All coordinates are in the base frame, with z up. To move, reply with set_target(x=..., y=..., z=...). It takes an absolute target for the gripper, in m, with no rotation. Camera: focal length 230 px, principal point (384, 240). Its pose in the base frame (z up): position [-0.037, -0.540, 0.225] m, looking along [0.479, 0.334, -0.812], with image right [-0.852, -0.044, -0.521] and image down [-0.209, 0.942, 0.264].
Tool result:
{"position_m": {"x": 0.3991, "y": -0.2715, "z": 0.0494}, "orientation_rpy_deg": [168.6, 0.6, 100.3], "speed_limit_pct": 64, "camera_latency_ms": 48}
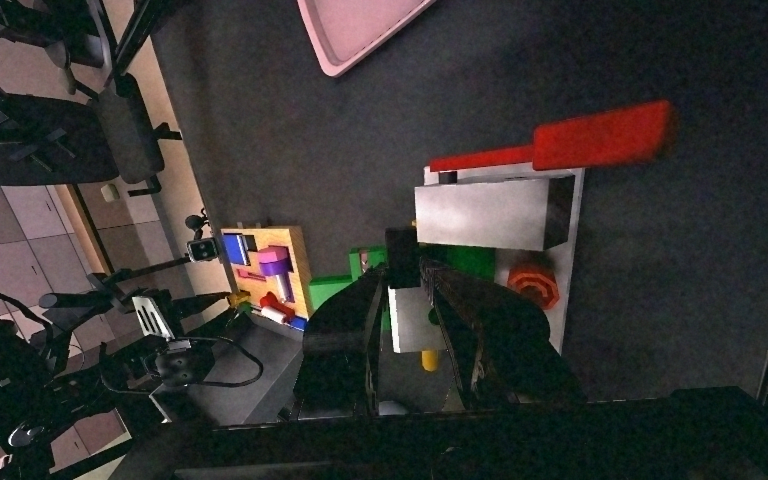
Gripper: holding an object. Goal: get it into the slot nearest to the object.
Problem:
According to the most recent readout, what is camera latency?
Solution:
48 ms
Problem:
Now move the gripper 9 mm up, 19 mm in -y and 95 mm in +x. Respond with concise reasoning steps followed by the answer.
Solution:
Now at {"x": 0.3991, "y": -0.2715, "z": 0.0494}
Move by {"x": 0.0950, "y": -0.0190, "z": 0.0090}
x: 0.3991 + 0.0950 = 0.4941
y: -0.2715 - 0.0190 = -0.2905
z: 0.0494 + 0.0090 = 0.0584
Answer: set_target(x=0.4941, y=-0.2905, z=0.0584)
